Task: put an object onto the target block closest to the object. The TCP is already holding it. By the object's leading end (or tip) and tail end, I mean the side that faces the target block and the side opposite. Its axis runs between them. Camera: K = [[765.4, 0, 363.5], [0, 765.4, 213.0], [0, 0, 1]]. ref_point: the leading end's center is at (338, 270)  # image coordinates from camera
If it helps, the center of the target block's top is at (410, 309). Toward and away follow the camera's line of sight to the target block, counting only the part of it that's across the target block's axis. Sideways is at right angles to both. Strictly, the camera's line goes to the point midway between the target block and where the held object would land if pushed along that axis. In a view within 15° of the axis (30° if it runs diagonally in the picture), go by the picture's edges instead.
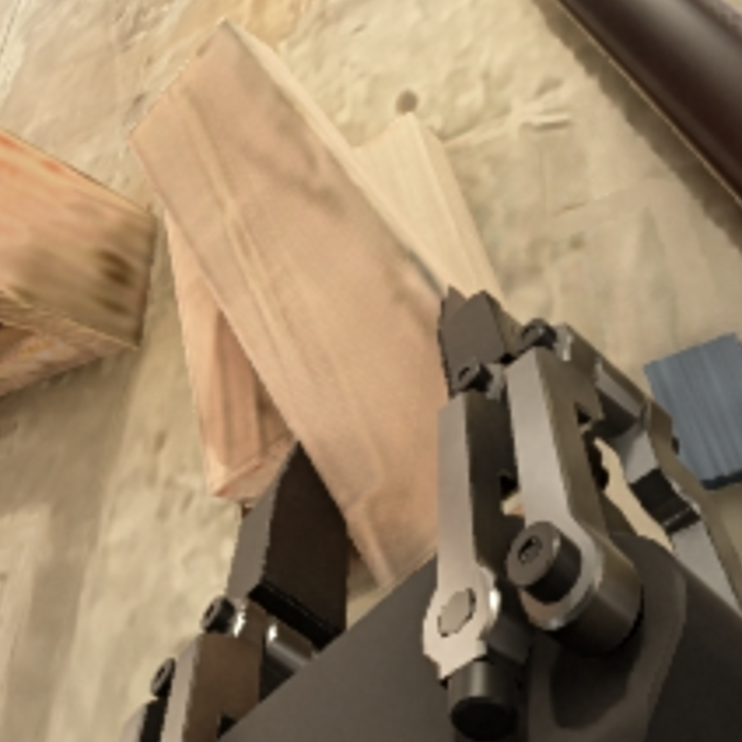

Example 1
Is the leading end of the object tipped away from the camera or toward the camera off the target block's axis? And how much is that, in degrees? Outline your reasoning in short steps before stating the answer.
Leading end at (338, 270)
20 mm back along its center line: (297, 257)
If it were straight, that would be at (293, 240)
The difference has a component of 10.2 px toward the camera
At about 2.45 px/mm, that's 10.2 / 2.45 = 4.2 mm
Its tail end leans asin(4.2 / 20) = 12° that way, so its leading end points away from the camera
Answer: away, 12 degrees
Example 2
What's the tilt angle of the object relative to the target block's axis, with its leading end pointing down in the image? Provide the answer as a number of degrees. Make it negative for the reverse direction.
-9
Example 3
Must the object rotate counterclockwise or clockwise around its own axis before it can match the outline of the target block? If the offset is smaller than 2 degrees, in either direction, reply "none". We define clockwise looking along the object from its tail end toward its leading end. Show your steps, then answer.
Across its leading end, its midline runs from (279, 330) to (400, 207)
Matched to the target block, that would run from (271, 313) to (411, 223)
So it's rolled about 14° counterclockwise
Answer: clockwise
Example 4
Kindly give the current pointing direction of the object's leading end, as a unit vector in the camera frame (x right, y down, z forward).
[0.52, 0.24, 0.82]
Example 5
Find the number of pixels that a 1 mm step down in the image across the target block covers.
3.1
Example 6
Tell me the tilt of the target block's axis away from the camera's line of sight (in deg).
40 degrees
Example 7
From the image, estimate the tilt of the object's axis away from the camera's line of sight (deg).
35 degrees
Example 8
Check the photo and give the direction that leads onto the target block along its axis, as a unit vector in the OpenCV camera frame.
[0.57, 0.45, 0.68]
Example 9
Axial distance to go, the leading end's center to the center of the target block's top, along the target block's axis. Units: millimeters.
36.3 mm
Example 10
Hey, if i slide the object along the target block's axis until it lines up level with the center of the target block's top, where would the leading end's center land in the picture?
(406, 316)
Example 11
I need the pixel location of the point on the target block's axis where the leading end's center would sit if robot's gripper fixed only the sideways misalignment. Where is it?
(342, 262)
